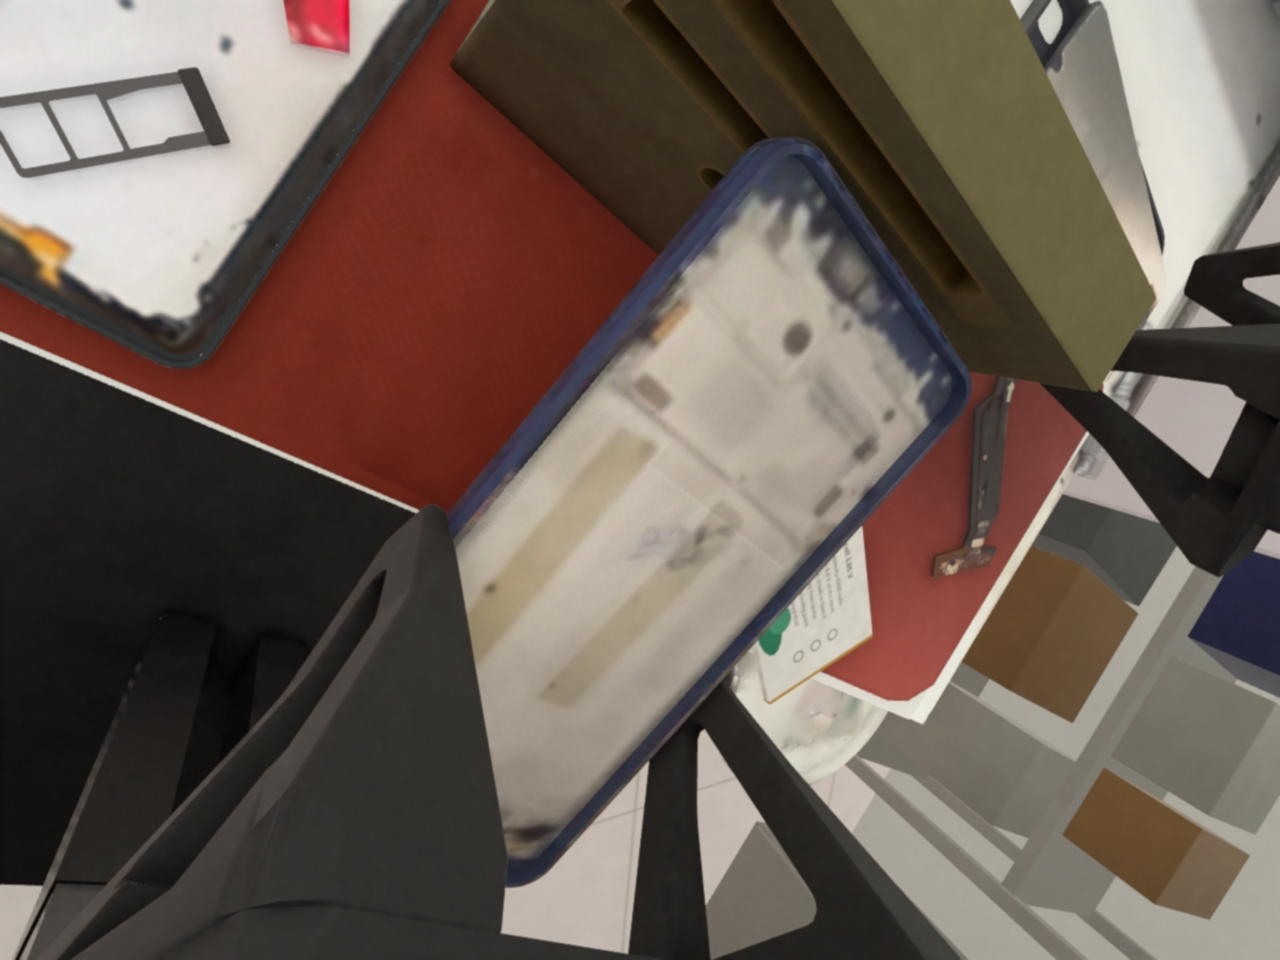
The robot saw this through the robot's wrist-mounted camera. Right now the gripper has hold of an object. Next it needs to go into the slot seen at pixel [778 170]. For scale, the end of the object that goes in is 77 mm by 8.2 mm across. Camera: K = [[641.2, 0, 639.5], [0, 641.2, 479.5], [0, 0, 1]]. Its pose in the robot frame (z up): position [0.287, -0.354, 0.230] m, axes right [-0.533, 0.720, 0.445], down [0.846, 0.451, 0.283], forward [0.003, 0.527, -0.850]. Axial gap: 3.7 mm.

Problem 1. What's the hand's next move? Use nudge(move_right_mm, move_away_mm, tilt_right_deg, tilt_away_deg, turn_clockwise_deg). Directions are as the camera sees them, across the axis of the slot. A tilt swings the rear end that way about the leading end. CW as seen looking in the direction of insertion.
nudge(-29.7, -3.0, 9, -5, 0)
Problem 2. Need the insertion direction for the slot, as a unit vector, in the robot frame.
[-1.00, 0.00, 0.00]
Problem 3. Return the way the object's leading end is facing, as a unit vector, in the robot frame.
[-0.99, 0.07, 0.16]
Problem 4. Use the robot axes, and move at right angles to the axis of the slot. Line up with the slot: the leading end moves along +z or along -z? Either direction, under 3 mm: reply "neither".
-z
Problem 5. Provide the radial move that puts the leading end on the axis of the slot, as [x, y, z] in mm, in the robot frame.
[0.0, -26.2, -14.3]
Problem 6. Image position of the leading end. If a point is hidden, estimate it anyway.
(894, 271)
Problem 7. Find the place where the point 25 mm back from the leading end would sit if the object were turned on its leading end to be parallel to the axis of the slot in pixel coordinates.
(826, 379)
